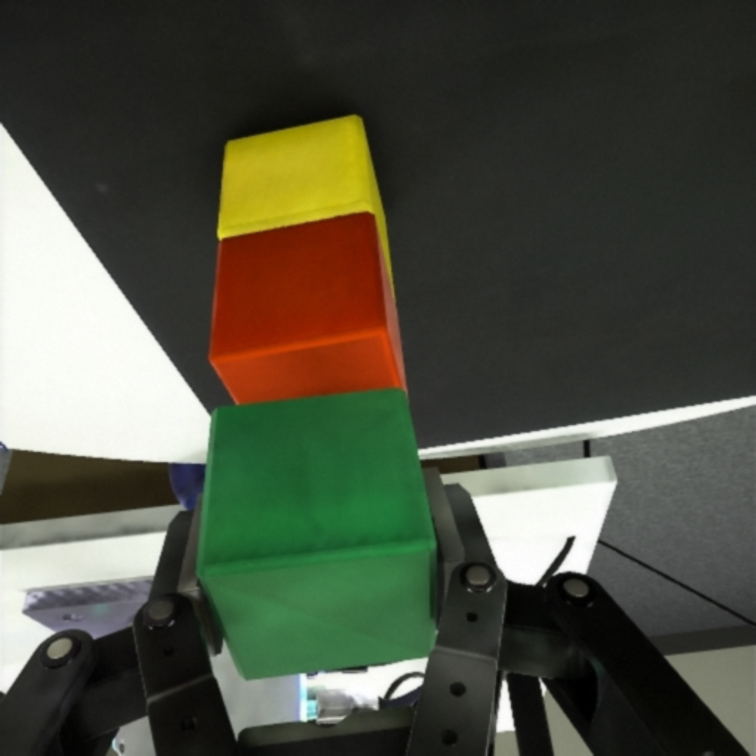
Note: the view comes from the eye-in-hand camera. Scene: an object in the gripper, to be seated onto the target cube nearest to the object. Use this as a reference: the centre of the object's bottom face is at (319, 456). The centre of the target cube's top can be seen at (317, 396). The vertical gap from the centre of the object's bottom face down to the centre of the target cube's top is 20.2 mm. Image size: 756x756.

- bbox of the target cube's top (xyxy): [208, 331, 409, 449]
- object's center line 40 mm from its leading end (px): (326, 583)
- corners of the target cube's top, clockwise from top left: (208, 361), (385, 331), (409, 426), (262, 449)
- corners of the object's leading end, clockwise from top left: (212, 403), (404, 382), (408, 501), (246, 520)
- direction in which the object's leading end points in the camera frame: [-0.10, -0.66, 0.74]
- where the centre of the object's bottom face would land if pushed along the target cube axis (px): (317, 397)
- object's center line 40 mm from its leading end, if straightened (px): (323, 599)
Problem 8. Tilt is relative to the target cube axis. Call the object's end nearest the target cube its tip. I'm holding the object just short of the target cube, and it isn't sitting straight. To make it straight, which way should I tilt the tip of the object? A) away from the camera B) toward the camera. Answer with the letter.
B
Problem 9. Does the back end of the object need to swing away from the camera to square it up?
Yes
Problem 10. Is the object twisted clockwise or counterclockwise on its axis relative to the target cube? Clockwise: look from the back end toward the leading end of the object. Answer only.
clockwise
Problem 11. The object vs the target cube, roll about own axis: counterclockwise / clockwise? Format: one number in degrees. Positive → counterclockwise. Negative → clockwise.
-8
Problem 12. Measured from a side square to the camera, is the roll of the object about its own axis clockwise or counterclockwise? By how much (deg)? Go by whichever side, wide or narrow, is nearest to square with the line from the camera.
counterclockwise, 4 deg
